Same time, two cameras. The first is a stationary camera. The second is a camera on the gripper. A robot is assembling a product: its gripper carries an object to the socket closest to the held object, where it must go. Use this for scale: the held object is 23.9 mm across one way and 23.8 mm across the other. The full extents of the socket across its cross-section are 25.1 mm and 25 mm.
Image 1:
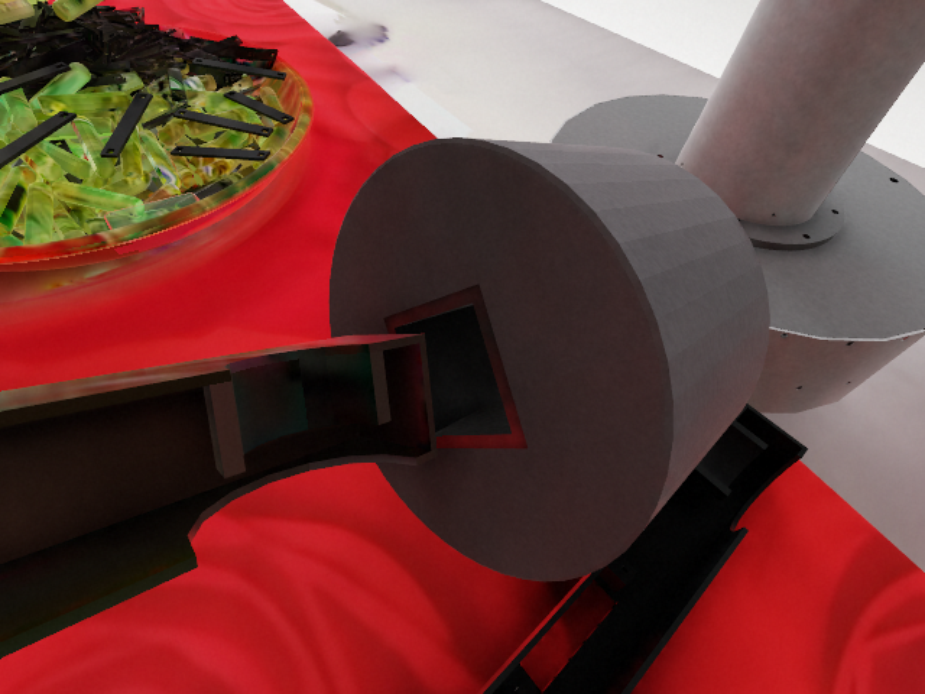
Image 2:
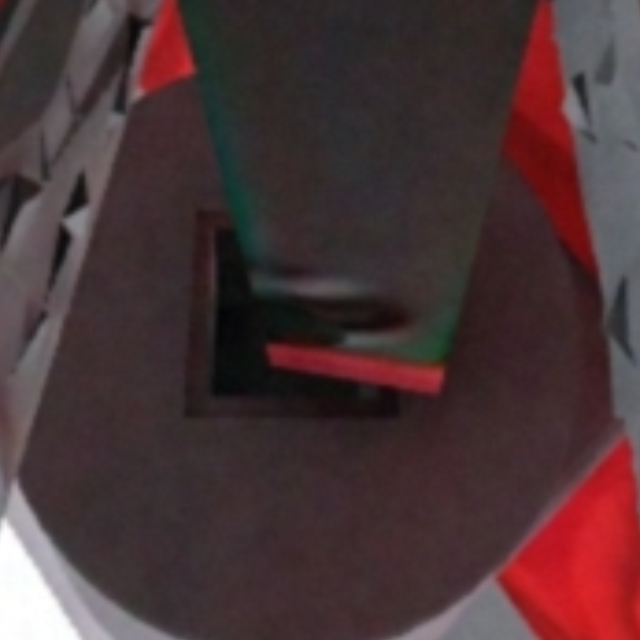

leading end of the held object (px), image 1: (390, 391)
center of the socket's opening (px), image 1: (448, 376)
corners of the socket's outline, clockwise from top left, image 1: (394, 327), (472, 302), (512, 434), (428, 436)
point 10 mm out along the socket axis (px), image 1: (410, 392)
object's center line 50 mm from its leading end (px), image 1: (93, 477)
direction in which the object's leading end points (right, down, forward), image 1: [0.66, -0.15, 0.74]
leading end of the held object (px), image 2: (367, 293)
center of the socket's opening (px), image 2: (293, 309)
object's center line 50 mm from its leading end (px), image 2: (369, 171)
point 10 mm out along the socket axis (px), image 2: (295, 284)
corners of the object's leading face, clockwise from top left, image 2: (302, 201), (457, 225), (438, 393), (271, 365)
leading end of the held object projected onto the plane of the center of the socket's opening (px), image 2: (363, 310)
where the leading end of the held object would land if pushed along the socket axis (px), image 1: (416, 381)
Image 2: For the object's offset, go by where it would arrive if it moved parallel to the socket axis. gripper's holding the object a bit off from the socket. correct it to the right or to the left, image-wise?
to the left
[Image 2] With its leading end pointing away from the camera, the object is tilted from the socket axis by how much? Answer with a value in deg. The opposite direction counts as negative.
6
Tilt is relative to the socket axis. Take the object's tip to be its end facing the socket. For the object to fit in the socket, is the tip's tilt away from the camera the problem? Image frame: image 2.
Yes
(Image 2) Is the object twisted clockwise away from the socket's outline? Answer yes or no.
Yes
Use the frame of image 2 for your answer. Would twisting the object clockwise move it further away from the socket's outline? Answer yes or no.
Yes
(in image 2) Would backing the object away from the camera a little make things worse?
Yes
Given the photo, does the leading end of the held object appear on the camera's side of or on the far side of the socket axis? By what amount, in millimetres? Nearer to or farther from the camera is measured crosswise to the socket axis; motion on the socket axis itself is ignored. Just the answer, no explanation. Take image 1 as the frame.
far side, 10.5 mm
